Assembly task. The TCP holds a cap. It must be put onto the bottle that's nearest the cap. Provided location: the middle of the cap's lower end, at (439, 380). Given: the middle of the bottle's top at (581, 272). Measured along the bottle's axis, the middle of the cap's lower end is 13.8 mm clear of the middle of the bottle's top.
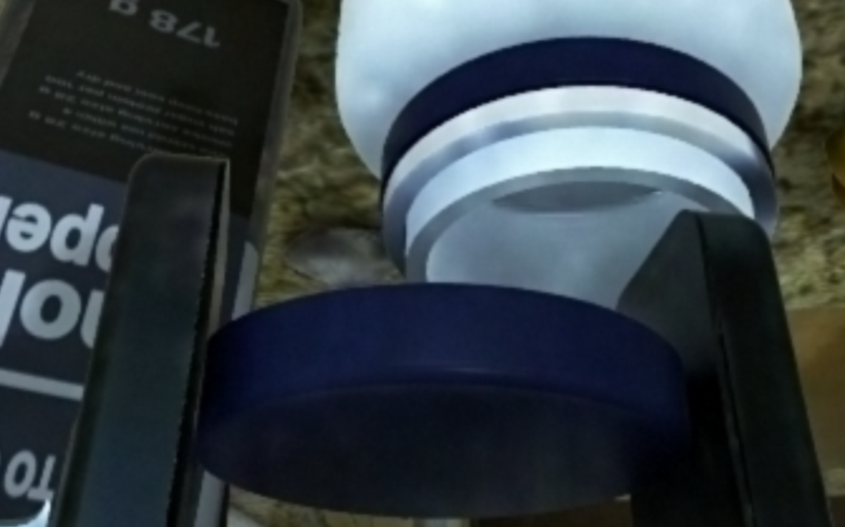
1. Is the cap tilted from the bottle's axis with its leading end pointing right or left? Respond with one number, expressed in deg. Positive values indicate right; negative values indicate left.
0.4

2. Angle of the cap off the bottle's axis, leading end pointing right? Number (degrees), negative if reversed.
0.4

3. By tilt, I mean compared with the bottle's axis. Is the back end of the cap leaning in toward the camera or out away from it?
away

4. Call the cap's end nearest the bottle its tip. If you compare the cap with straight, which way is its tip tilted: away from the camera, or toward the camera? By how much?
Toward the camera, 6.8 degrees

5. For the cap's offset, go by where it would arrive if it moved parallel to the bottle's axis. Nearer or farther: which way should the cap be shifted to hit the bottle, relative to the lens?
Farther

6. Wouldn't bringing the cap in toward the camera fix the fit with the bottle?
No

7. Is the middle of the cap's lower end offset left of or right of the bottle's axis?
left

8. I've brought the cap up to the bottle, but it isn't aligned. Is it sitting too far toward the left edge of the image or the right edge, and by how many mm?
The left edge, 12.6 mm
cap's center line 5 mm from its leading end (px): (438, 443)
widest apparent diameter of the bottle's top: 356 px
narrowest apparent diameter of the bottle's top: 189 px
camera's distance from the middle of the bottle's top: 10.1 cm
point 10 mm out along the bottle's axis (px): (589, 372)
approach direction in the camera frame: [0.01, -0.73, 0.68]
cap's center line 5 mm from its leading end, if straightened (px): (438, 440)
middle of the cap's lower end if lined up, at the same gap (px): (593, 414)
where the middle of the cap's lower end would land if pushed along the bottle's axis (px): (441, 235)
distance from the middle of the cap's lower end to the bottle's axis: 14.5 mm
